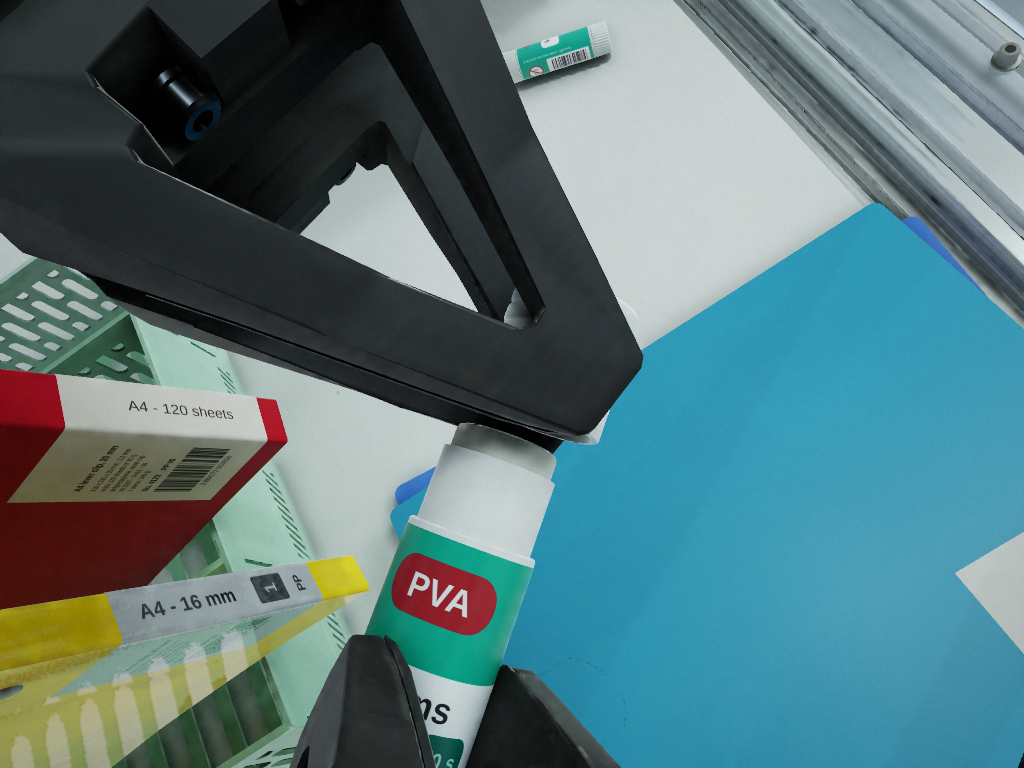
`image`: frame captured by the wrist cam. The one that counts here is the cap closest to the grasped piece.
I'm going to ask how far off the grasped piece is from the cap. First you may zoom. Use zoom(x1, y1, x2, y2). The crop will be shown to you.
zoom(290, 290, 690, 690)
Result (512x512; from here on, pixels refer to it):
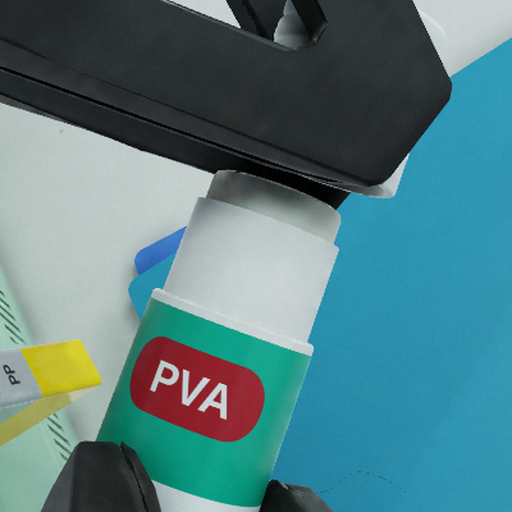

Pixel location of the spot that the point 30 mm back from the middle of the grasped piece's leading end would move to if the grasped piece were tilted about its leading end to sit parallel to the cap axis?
(186, 445)

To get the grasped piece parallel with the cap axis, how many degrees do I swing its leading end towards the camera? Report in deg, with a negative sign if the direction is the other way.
0

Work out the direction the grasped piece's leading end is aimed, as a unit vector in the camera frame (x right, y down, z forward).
[0.34, -0.92, 0.19]

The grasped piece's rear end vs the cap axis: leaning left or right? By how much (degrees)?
0°

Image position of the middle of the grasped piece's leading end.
(279, 191)

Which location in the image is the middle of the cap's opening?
(313, 168)

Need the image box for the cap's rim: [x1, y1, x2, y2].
[242, 139, 386, 195]

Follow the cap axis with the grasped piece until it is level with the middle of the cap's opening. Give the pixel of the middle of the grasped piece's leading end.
(291, 160)

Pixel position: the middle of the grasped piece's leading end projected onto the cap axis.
(302, 199)
